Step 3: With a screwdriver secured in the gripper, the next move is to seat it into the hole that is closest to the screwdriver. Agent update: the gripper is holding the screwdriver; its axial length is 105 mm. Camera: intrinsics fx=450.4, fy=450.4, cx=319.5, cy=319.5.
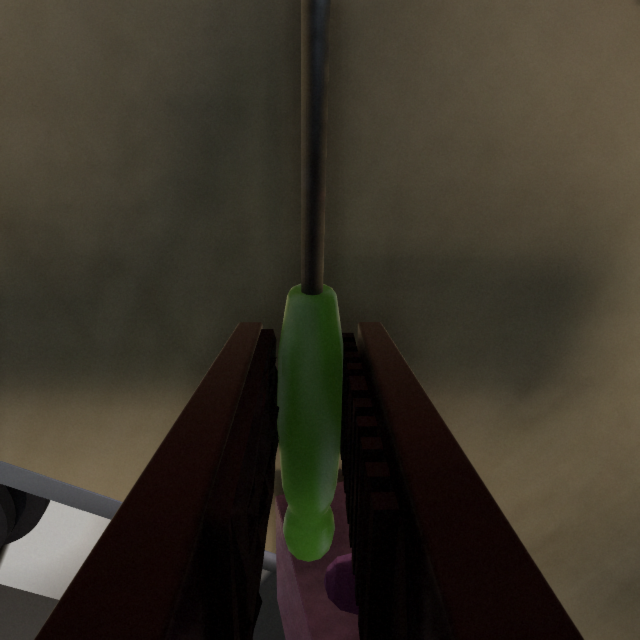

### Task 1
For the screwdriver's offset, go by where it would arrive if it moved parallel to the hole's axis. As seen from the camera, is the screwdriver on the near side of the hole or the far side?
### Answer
far
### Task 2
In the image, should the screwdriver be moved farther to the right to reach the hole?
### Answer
Yes
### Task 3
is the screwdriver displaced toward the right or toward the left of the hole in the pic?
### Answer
toward the left
